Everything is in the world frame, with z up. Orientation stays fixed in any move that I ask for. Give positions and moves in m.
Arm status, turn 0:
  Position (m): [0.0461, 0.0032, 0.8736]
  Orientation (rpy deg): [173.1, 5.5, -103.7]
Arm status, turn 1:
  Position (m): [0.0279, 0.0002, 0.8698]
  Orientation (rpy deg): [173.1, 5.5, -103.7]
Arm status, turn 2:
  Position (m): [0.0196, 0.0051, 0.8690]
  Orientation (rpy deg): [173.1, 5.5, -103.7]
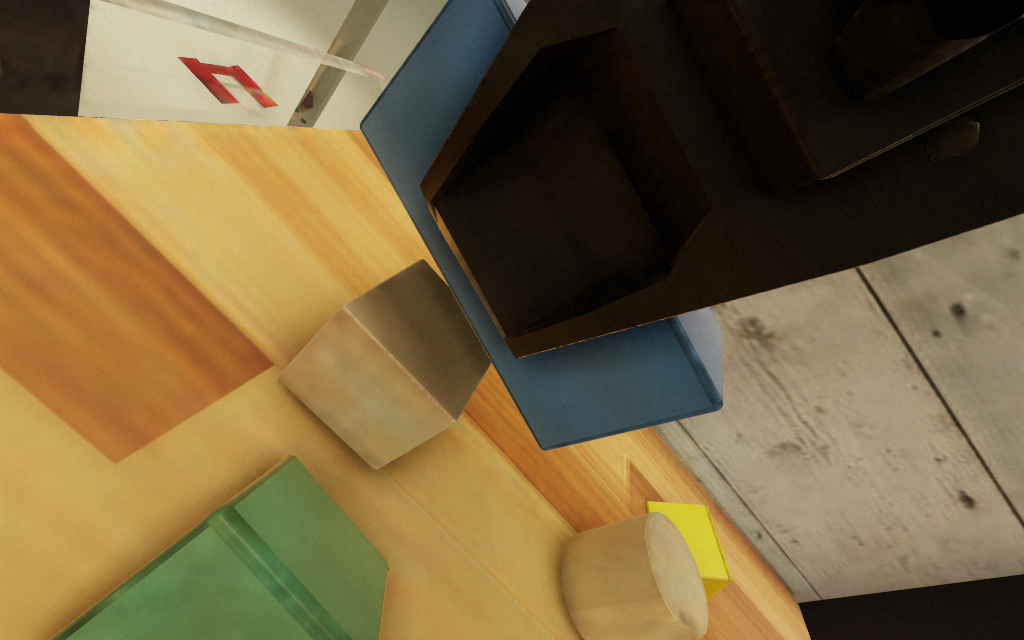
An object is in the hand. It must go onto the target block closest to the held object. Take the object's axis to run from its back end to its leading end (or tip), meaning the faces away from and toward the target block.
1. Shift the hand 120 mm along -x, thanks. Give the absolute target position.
[-0.1004, 0.0051, 0.8690]
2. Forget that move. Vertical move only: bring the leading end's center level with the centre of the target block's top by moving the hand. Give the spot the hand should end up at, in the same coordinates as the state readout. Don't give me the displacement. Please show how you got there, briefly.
Now at [0.0196, 0.0051, 0.8690]
Move by [0.0000, 0.0000, -0.0180]
x: 0.0196 + 0.0000 = 0.0196
y: 0.0051 + 0.0000 = 0.0051
z: 0.8690 - 0.0180 = 0.8510
Final answer: [0.0196, 0.0051, 0.8510]
